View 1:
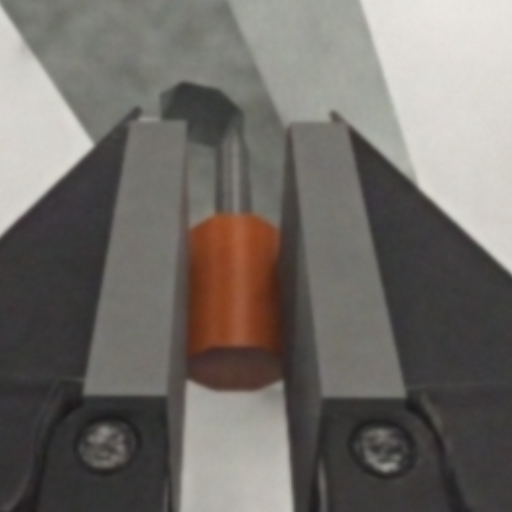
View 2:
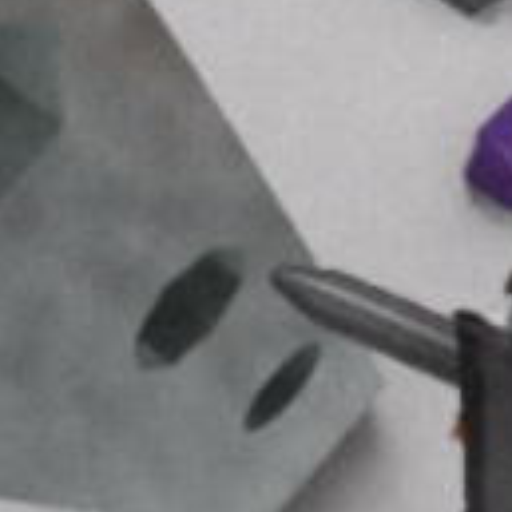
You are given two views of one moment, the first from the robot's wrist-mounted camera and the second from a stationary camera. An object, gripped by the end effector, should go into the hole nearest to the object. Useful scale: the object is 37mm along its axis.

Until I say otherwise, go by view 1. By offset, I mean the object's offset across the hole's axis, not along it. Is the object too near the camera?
Yes
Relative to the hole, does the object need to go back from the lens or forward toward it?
Back from the lens, 5 mm.
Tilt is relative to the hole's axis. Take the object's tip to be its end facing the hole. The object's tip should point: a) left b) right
b
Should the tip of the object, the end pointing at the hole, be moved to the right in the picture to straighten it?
Yes
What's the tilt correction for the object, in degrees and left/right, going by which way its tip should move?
16° right
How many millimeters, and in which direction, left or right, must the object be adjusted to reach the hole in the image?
5 mm, left
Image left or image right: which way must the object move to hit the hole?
Image left
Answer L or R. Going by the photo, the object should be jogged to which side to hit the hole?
L
